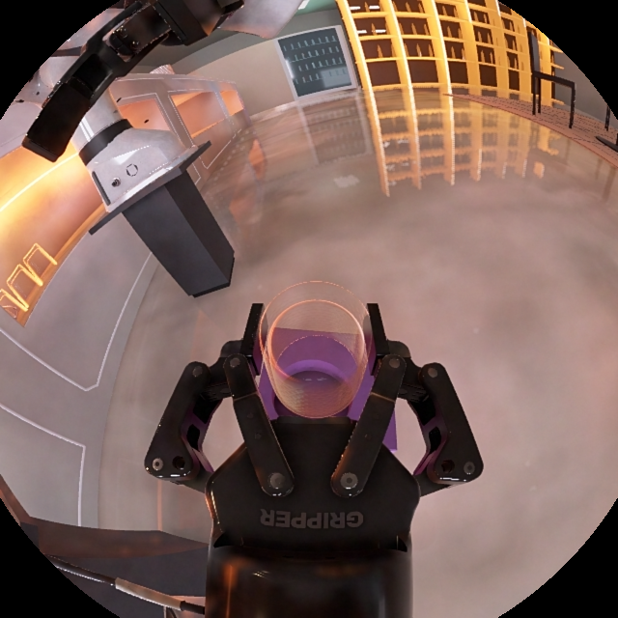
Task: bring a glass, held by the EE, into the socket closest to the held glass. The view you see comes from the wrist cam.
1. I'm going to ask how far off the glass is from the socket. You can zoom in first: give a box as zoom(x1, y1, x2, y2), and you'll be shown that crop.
zoom(230, 260, 460, 490)
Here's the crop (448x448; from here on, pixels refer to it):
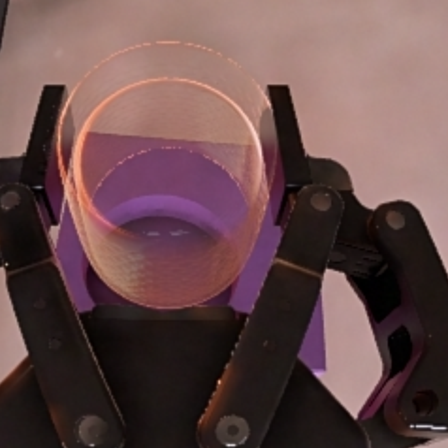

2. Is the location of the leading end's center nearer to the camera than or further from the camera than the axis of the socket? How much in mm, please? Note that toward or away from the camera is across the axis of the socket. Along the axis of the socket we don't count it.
further, 3.8 mm

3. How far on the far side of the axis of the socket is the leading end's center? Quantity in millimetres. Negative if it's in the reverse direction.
3.8

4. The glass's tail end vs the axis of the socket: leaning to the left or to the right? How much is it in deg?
left, 1.9 degrees

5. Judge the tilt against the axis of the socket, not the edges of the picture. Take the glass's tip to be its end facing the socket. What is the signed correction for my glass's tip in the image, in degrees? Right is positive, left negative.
-1.9°

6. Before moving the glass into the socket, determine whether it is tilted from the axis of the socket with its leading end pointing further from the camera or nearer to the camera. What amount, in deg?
further, 13.1 degrees

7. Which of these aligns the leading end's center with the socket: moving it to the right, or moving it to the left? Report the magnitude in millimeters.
left, 1.4 mm

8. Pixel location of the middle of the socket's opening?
(161, 261)

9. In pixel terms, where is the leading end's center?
(168, 222)

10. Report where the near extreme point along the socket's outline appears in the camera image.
(152, 336)

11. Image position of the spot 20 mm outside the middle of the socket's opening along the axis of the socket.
(163, 244)

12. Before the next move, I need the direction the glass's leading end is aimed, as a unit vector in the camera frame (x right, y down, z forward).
[0.03, 0.51, 0.86]

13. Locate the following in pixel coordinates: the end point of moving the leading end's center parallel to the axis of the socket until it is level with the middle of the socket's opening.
(164, 255)

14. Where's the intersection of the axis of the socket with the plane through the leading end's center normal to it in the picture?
(164, 229)
